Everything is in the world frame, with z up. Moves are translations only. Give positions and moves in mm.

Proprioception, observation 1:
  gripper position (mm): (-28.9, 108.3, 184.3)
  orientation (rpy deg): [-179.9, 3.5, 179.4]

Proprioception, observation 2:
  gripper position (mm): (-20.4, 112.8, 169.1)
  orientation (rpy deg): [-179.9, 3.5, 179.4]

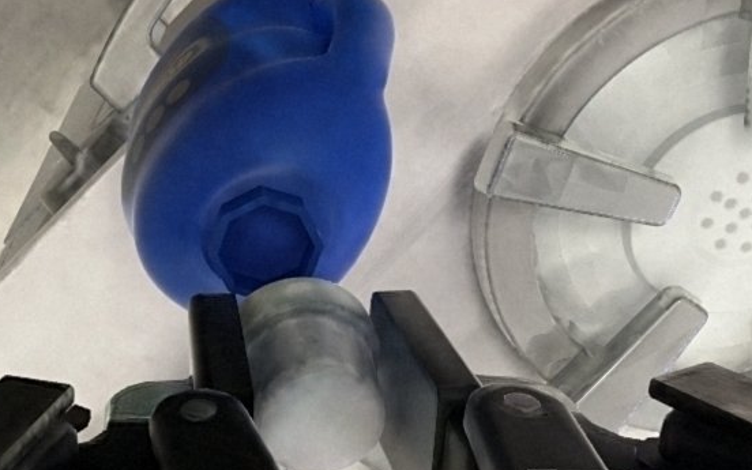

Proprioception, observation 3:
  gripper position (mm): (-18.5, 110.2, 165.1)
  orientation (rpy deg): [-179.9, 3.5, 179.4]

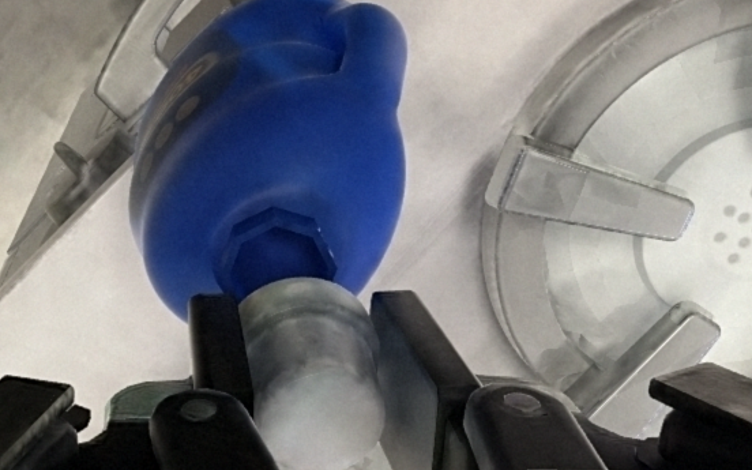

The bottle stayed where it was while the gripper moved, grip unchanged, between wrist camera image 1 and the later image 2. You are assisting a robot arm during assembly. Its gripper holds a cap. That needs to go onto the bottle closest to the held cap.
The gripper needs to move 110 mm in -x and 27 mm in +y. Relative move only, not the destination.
(-110.0, 27.0, 0.0)
